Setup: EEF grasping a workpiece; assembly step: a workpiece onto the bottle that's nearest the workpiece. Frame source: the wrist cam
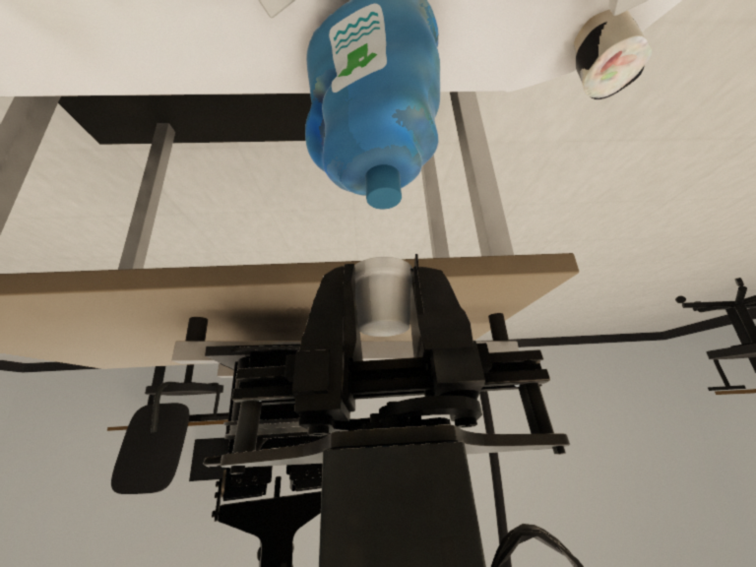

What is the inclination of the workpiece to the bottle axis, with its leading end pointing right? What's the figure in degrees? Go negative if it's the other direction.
1
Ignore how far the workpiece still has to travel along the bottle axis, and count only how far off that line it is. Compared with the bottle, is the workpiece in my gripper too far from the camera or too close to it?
It's too far from the camera.
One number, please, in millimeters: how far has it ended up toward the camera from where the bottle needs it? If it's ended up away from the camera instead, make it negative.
-1.5 mm
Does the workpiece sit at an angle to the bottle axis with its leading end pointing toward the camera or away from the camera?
Away
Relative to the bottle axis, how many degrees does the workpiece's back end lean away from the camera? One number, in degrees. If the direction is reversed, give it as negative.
-5
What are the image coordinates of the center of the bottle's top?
x=384, y=199
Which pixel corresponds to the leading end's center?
x=381, y=271
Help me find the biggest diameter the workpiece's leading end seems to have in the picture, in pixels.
62 px
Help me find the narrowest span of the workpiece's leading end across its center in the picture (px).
30 px
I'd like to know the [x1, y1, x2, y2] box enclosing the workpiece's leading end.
[350, 255, 412, 285]
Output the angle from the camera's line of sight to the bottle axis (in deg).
54°
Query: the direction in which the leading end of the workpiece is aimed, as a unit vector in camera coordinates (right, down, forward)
[-0.04, -0.90, 0.44]
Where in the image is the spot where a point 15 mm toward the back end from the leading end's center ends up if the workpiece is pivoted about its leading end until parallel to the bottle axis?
x=384, y=307
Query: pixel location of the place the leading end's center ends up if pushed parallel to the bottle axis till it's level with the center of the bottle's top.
x=377, y=202
